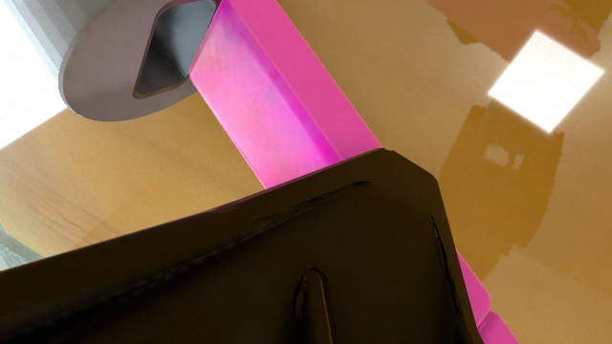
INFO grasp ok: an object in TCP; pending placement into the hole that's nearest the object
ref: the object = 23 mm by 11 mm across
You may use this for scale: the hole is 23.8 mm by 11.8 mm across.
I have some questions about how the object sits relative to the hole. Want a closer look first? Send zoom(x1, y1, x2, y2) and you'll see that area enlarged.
zoom(60, 0, 400, 340)
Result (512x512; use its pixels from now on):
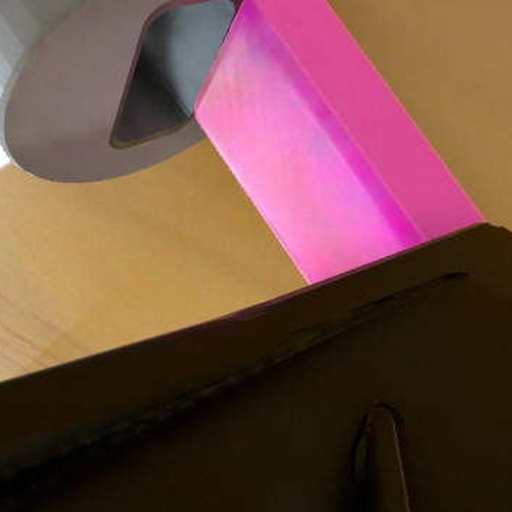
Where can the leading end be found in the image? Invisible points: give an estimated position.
[243, 43]
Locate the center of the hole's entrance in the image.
[172, 76]
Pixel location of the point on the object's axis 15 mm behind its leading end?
[312, 142]
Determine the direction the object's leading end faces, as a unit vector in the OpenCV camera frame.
[-0.57, -0.81, 0.11]
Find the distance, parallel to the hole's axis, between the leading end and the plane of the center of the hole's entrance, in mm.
1.9 mm
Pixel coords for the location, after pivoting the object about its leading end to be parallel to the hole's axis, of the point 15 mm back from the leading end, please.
[314, 139]
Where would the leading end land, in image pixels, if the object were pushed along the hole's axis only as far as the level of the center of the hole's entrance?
[234, 31]
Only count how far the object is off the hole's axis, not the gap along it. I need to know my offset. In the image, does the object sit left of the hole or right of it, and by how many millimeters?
Right of it, 9.2 mm
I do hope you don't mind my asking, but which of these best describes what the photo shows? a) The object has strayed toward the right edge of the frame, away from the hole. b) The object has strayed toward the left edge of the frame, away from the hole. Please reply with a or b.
a
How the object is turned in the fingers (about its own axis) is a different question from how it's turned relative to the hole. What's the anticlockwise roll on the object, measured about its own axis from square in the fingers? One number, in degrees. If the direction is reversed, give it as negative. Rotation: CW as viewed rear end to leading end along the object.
+8.5
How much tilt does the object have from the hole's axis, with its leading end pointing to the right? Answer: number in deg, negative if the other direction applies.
+1.5
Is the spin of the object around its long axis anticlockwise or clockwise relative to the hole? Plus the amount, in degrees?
0.7° anticlockwise
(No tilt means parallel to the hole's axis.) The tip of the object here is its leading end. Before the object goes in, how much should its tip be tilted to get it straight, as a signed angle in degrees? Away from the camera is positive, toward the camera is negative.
+2.2°
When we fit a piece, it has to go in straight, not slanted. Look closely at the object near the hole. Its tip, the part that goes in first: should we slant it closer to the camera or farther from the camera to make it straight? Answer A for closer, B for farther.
B
